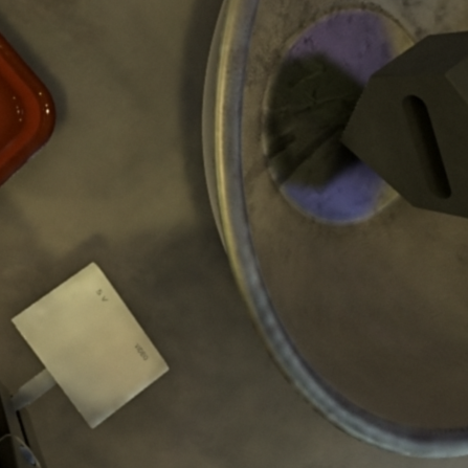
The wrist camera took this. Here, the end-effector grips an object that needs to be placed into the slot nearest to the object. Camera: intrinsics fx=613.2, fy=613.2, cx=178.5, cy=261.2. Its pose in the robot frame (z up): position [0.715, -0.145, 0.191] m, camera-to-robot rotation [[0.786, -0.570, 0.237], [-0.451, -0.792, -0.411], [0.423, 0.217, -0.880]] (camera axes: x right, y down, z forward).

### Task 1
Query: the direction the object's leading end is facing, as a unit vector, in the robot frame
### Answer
[1.00, 0.01, 0.01]

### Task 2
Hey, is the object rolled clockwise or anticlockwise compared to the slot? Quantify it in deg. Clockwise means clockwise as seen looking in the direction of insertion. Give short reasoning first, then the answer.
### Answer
Across its leading end, its midline runs from (93, 262) to (168, 368)
Matched to the slot, that would run from (98, 264) to (162, 363)
So it's rolled about 16° anticlockwise
Final answer: 16° anticlockwise

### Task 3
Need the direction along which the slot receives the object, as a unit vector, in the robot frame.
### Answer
[1.00, 0.00, 0.00]

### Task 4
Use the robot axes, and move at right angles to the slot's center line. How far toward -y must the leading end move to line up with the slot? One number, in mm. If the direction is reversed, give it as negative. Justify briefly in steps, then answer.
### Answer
Move toward the bottom of the picture ≈ 12.8 mm, along [0.00, -0.88, 0.48]
Move further from the camera ≈ 0.7 mm, along [0.00, -0.48, -0.88]
y: 12.8 × -0.88 + 0.7 × -0.48 = -11.6 mm
Final answer: 11.6

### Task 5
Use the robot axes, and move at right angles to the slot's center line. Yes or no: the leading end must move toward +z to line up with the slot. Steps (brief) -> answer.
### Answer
Move toward the bottom of the picture ≈ 12.8 mm, along [0.00, -0.88, 0.48]
Move further from the camera ≈ 0.7 mm, along [0.00, -0.48, -0.88]
z: 12.8 × 0.48 + 0.7 × -0.88 = 5.5 mm
Final answer: yes

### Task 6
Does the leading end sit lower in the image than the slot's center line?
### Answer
no

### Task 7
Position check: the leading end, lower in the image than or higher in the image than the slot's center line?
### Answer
higher

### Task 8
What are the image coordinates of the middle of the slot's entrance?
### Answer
(427, 149)

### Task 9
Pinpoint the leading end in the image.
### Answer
(131, 316)

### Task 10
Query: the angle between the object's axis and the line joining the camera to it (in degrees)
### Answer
84

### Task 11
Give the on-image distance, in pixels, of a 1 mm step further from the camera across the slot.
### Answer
2.1

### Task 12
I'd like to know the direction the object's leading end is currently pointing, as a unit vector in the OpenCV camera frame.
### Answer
[0.79, -0.58, 0.22]

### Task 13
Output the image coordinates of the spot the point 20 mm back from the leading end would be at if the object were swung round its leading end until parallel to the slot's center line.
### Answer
(72, 360)

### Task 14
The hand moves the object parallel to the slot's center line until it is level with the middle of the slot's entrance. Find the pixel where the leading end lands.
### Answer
(403, 116)
